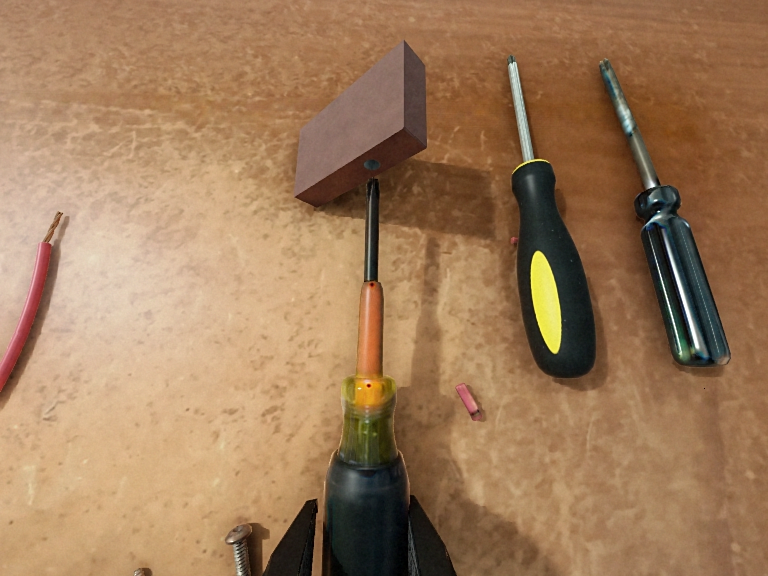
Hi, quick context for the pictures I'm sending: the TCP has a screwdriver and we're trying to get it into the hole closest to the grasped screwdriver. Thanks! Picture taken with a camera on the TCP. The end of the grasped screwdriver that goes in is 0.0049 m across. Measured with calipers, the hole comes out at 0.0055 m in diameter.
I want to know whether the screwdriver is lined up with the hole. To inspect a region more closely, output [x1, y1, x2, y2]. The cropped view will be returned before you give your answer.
[310, 110, 440, 240]
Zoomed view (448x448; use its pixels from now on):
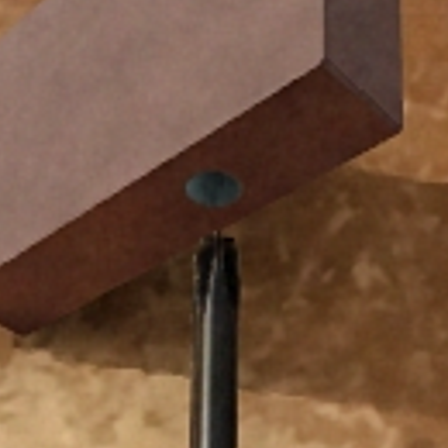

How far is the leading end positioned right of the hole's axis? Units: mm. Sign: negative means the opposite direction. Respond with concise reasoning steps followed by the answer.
Leading end at [218, 236], hole at [213, 189]
Gap along the axis ≈ 4.0 mm
Pushed straight in, it lands at [219, 203]
Its miss has a component of 6.4 px right
Scale that way ≈ 9.74 px/mm
Offset = 6.4 / 9.74 = 0.7 mm
So: 0.7

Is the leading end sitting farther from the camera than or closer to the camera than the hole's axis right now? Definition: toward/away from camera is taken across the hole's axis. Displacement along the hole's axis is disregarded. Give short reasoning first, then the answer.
Leading end at [218, 236], hole at [213, 189]
Gap along the axis ≈ 4.0 mm
Pushed straight in, it lands at [219, 203]
Its miss has a component of 13.4 px farther from the camera
Scale that way ≈ 6.07 px/mm
Offset = 13.4 / 6.07 = 2.2 mm
So: farther

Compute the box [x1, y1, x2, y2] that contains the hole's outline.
[186, 171, 240, 206]

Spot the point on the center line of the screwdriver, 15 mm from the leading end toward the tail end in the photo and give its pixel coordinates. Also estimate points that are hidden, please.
[214, 375]

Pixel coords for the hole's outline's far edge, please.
[212, 206]

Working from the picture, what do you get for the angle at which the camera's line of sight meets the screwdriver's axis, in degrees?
62°

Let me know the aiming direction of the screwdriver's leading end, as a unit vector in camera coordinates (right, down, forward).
[0.02, -0.99, 0.15]

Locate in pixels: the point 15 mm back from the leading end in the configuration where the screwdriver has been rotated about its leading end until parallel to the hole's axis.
[214, 369]
